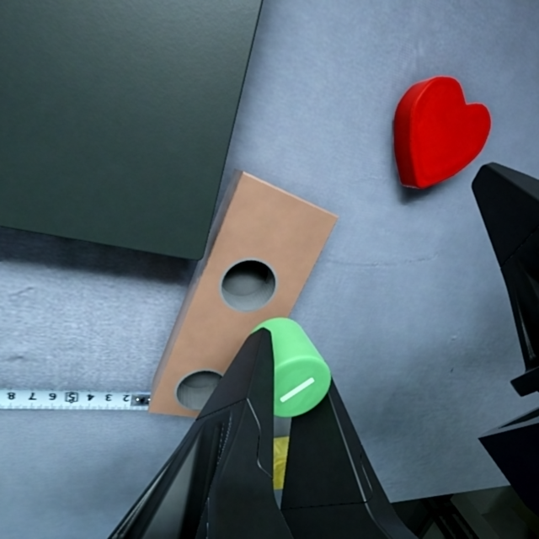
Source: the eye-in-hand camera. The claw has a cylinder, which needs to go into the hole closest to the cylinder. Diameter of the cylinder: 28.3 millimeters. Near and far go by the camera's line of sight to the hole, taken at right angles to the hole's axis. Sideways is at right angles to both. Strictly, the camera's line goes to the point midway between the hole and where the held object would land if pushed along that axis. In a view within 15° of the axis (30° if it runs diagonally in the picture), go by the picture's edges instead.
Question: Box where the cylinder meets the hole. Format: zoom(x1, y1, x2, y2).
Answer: zoom(140, 180, 380, 420)
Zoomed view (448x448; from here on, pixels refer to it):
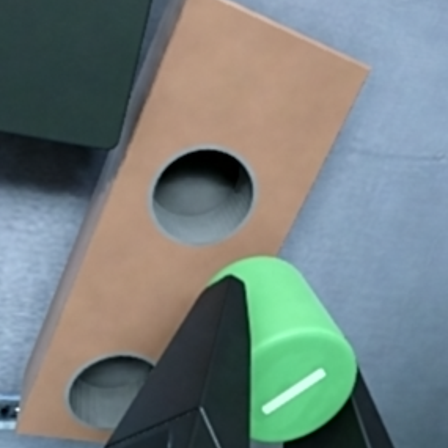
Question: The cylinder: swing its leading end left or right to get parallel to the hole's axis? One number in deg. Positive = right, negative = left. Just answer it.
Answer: 1
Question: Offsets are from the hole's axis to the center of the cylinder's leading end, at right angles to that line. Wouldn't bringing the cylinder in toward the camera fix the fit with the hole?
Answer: Yes
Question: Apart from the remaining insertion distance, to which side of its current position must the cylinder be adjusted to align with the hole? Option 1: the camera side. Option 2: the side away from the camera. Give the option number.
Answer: 1
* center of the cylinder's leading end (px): (251, 305)
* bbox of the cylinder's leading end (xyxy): [194, 254, 305, 352]
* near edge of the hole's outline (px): (184, 154)
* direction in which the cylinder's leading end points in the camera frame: [-0.28, -0.36, 0.89]
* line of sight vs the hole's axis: 27°
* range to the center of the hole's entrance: 15.0 cm
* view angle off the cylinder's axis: 40°
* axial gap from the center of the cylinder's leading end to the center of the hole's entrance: 3.08 cm
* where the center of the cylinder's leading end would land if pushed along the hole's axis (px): (223, 242)
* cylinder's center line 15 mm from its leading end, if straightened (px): (270, 346)
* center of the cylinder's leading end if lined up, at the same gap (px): (229, 253)
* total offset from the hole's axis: 1.64 cm
